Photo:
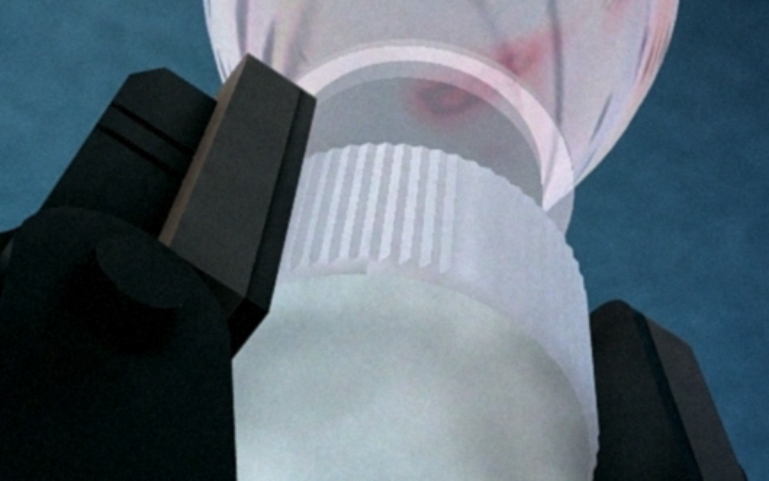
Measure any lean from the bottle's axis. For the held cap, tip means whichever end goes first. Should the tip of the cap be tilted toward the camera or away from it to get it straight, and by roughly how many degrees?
Toward the camera, 3°
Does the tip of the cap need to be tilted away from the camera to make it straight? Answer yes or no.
no
